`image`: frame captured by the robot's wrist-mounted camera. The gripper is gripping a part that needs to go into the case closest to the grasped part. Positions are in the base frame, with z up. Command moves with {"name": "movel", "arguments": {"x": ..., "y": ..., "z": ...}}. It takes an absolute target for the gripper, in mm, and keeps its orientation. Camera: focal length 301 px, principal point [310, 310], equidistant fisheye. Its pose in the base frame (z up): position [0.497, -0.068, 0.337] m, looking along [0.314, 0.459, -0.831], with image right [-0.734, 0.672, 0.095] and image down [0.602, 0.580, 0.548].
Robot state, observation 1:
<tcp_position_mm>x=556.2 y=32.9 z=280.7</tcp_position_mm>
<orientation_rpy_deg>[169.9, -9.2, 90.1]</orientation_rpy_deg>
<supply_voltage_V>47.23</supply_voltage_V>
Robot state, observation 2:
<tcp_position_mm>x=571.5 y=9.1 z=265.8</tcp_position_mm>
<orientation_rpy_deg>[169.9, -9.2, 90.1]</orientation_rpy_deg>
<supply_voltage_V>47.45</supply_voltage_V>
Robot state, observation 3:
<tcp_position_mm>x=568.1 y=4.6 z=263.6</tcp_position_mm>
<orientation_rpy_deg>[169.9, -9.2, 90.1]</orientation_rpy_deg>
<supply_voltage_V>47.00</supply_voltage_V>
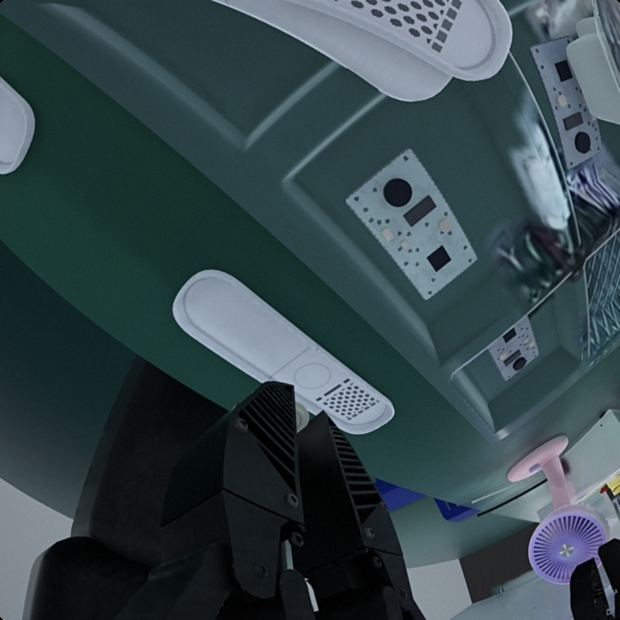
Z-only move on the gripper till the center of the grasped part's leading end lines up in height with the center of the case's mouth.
{"name": "movel", "arguments": {"x": 568.1, "y": 4.6, "z": 227.8}}
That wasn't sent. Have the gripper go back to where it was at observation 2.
{"name": "movel", "arguments": {"x": 571.5, "y": 9.1, "z": 265.8}}
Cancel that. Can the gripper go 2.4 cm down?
{"name": "movel", "arguments": {"x": 568.1, "y": 4.6, "z": 239.6}}
